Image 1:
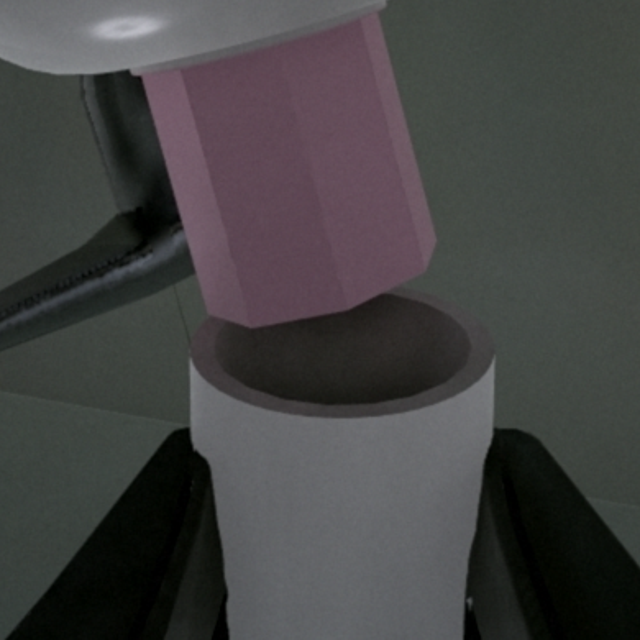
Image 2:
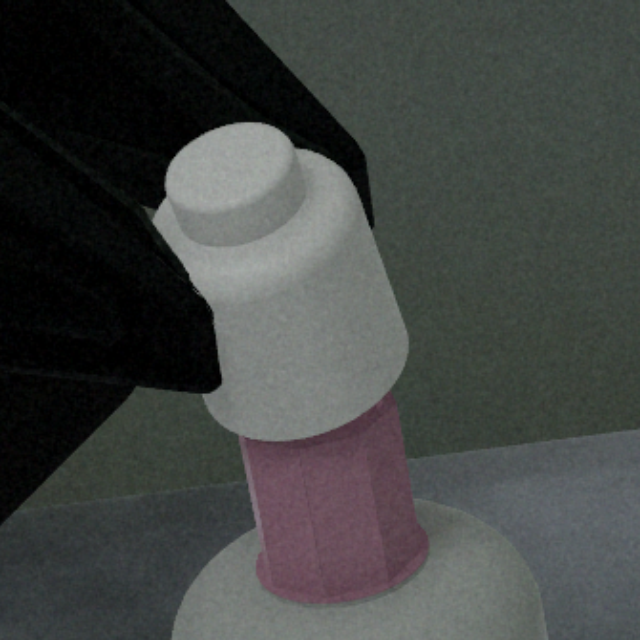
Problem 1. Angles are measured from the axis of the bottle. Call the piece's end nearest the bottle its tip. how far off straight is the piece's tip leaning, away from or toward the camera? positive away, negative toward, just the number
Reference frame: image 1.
-7°
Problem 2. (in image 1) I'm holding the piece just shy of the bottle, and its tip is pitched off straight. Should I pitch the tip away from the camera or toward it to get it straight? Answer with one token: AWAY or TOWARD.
AWAY
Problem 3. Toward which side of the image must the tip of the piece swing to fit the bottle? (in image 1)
Left
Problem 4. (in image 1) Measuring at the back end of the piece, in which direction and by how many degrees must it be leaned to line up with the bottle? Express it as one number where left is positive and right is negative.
-15°
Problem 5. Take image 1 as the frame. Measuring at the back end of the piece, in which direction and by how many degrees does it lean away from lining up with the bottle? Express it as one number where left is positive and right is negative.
+15°
